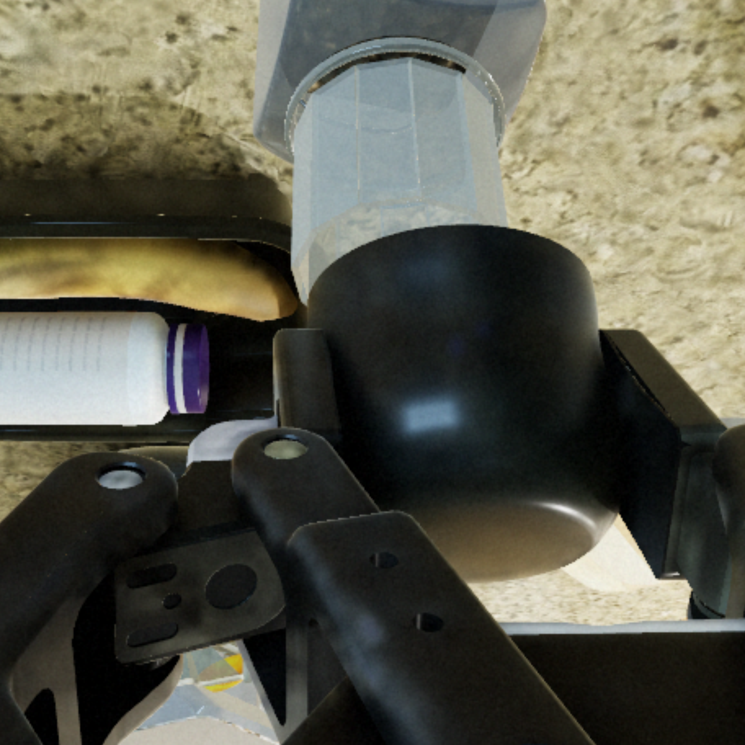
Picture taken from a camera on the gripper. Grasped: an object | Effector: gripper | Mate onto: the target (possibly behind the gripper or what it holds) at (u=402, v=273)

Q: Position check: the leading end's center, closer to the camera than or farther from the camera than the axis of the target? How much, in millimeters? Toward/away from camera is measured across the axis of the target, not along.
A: 11.9 mm closer
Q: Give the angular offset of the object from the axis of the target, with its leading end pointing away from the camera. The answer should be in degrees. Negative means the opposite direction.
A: -7
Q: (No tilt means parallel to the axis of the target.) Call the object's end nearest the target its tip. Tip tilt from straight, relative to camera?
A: 7° toward the camera.
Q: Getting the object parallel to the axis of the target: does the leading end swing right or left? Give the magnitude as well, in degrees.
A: 1° left
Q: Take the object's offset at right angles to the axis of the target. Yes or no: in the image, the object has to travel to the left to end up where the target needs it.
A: Yes
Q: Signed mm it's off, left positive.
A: -7.5 mm
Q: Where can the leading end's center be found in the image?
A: (448, 305)
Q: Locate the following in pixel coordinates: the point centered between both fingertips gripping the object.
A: (451, 381)
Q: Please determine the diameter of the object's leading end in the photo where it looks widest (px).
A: 287
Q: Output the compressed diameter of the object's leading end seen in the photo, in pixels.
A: 145
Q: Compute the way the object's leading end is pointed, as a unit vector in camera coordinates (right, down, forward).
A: [0.02, -0.87, 0.49]
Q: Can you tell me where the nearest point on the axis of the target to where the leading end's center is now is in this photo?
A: (406, 350)
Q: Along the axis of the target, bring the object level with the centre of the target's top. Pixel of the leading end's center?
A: (441, 226)
